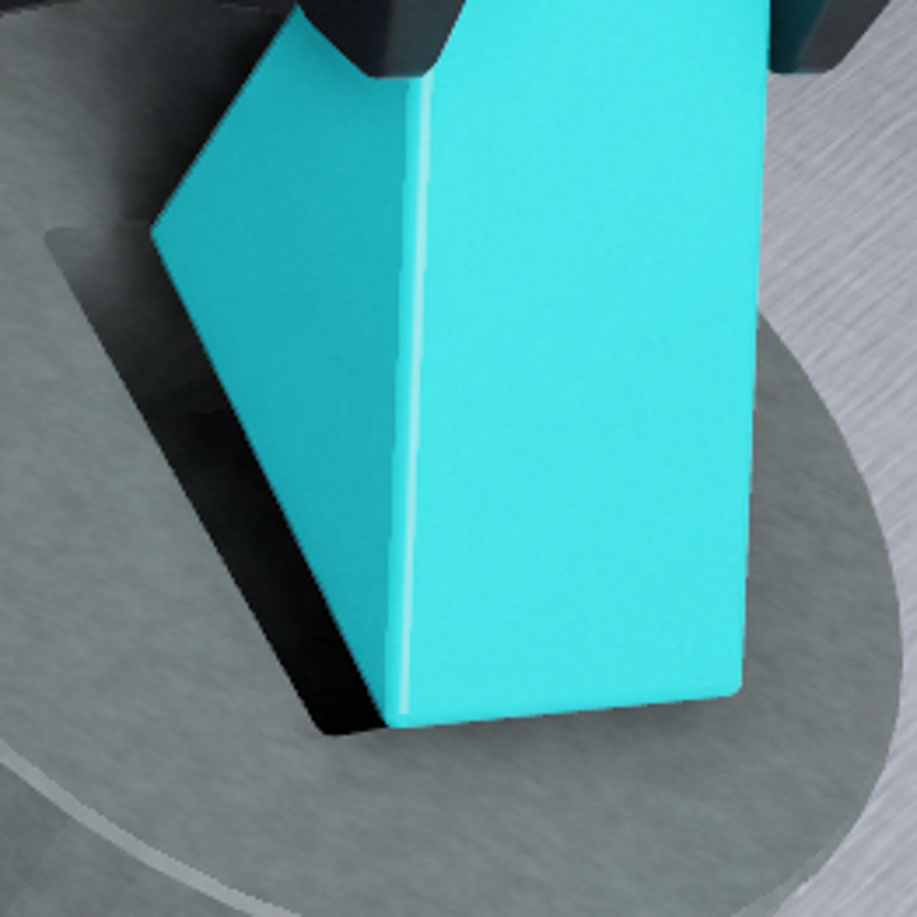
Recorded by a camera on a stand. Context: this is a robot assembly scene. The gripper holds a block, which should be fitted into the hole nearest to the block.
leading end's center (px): (438, 466)
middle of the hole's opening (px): (358, 453)
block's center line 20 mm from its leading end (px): (580, 274)
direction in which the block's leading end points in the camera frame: [-0.53, 0.65, 0.54]
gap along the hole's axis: 3.2 mm
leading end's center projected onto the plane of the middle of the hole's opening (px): (417, 496)
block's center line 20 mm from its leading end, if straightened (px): (574, 271)
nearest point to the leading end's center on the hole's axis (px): (379, 422)

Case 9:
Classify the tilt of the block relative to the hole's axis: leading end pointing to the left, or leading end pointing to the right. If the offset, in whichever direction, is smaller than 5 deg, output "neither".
neither

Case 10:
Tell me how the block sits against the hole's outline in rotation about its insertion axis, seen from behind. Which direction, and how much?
Clockwise, 4 degrees

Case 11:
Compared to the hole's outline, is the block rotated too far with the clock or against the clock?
with

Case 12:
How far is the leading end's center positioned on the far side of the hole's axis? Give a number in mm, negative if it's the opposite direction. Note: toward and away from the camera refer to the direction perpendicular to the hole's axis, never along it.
-0.3
